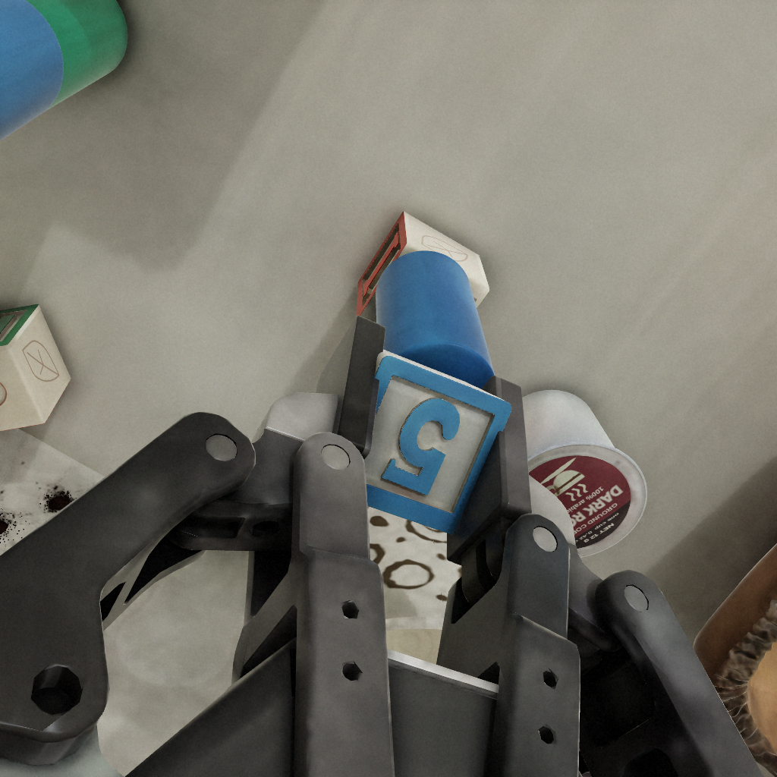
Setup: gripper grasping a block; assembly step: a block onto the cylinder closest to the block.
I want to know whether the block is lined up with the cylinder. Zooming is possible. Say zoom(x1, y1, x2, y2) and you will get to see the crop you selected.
zoom(230, 200, 630, 600)
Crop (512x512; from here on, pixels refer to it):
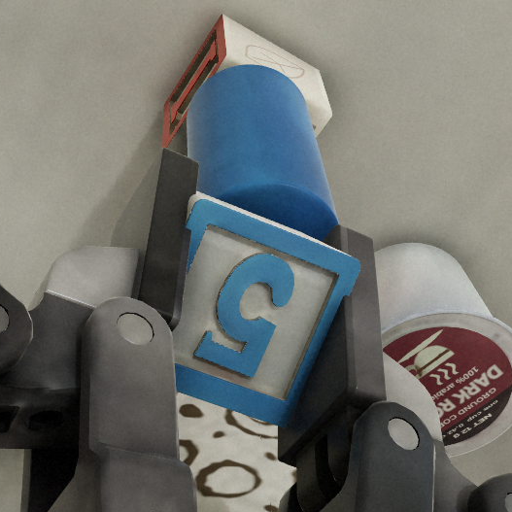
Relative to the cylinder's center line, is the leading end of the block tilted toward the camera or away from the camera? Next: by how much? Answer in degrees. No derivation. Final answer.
away, 20°
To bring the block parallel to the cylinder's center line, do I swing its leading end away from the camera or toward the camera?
toward
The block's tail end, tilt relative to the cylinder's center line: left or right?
right
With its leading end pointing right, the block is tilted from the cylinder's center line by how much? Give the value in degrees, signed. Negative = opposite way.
-12
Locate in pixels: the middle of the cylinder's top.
[266, 249]
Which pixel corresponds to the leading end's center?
[207, 282]
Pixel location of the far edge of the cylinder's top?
[271, 313]
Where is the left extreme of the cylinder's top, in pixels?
[189, 257]
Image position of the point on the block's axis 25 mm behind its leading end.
[239, 313]
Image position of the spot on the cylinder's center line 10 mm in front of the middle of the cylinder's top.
[270, 278]
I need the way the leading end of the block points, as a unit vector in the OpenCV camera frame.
[-0.20, -0.16, 0.97]
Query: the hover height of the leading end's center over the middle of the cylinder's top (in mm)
8.7 mm
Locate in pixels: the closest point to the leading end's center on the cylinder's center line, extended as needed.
[270, 274]
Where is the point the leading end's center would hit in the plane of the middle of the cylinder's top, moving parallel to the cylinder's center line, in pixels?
[205, 257]
